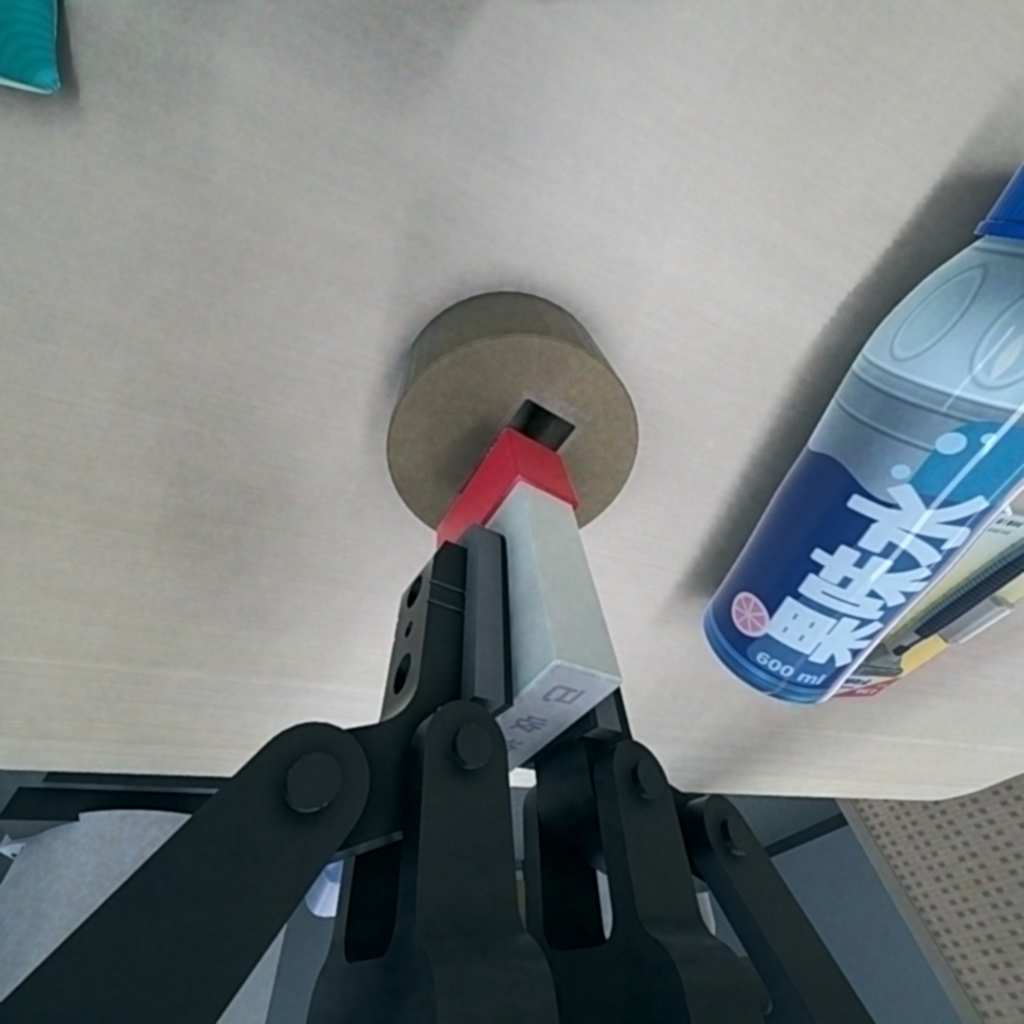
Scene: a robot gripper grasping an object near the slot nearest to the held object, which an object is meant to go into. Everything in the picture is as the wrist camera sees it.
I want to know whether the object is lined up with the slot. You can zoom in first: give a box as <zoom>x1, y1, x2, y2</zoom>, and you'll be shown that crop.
<zoom>220, 210, 840, 830</zoom>
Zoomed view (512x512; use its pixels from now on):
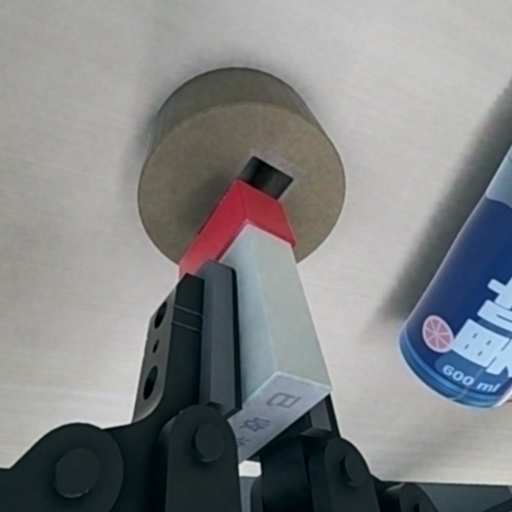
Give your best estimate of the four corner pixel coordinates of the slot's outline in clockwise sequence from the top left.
(253, 154), (294, 178), (236, 251), (197, 235)
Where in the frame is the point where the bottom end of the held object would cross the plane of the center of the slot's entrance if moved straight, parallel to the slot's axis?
(224, 207)
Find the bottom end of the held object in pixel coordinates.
(227, 235)
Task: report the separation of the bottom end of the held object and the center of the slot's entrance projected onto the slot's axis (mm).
17.1 mm
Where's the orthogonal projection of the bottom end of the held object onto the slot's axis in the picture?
(248, 236)
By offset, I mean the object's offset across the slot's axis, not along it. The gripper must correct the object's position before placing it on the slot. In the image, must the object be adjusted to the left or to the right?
To the right
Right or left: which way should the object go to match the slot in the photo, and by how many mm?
Right, 6.9 mm
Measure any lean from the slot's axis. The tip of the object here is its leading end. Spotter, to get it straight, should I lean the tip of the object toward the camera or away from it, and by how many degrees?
Toward the camera, 2°
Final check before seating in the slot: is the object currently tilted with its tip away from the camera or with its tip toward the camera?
It is tilted with its tip 2° away from the camera.
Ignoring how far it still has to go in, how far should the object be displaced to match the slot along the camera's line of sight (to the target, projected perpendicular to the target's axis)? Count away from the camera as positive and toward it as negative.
+1.7 mm
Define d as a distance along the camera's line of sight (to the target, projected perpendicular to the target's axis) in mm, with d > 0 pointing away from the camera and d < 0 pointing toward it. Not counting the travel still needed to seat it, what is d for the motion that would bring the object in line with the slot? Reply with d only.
1.7
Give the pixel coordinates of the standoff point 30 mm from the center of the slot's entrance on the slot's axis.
(253, 261)
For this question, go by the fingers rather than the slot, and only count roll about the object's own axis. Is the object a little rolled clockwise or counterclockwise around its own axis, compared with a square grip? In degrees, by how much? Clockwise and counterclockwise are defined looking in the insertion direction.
0°
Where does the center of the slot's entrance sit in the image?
(243, 208)
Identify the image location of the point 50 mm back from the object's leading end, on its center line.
(246, 362)
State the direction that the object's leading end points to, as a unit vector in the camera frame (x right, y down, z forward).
[-0.11, -0.61, 0.79]
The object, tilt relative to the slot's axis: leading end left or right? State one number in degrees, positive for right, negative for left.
-1
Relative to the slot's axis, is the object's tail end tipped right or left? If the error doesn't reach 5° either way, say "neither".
neither
